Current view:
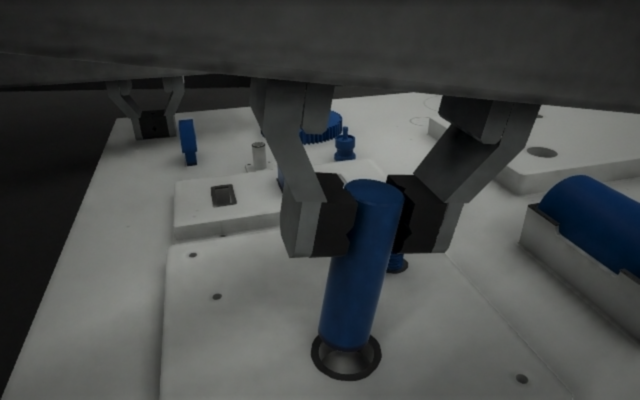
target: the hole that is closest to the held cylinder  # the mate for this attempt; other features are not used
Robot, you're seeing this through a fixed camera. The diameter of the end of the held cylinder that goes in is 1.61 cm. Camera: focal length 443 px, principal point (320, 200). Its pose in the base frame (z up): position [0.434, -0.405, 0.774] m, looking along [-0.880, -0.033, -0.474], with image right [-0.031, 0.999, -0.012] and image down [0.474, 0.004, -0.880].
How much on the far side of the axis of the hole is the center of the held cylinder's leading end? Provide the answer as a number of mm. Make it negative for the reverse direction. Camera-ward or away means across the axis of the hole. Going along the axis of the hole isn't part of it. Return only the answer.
3

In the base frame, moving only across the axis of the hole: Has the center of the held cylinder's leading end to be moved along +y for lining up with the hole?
Yes

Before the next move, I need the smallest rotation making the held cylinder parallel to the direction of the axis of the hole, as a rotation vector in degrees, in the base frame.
[9, 3, 0]

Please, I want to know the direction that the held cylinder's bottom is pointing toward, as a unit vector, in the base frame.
[0.05, -0.15, -0.99]

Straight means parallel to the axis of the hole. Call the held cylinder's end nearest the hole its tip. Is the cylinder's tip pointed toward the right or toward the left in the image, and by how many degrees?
Toward the left, 9°

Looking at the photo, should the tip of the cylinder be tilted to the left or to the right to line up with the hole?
To the right.

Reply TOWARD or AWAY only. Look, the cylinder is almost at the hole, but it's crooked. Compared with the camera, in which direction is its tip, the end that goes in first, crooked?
TOWARD

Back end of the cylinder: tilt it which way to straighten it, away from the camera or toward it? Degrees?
Toward the camera, 3°

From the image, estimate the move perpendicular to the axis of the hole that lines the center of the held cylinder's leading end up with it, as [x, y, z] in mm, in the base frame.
[3.0, 1.0, 0.0]
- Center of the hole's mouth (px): (346, 351)
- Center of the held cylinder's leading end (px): (343, 334)
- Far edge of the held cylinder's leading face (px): (343, 316)
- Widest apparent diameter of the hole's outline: 55 px
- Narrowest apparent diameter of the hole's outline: 42 px
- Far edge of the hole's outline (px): (346, 331)
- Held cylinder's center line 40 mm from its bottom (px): (367, 222)
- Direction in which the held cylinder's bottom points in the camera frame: [-0.14, 0.89, 0.43]
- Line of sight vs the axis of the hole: 43°
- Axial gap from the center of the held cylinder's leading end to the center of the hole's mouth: 4 mm
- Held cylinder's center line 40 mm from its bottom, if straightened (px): (344, 224)
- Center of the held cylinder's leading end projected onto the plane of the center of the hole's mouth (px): (342, 344)
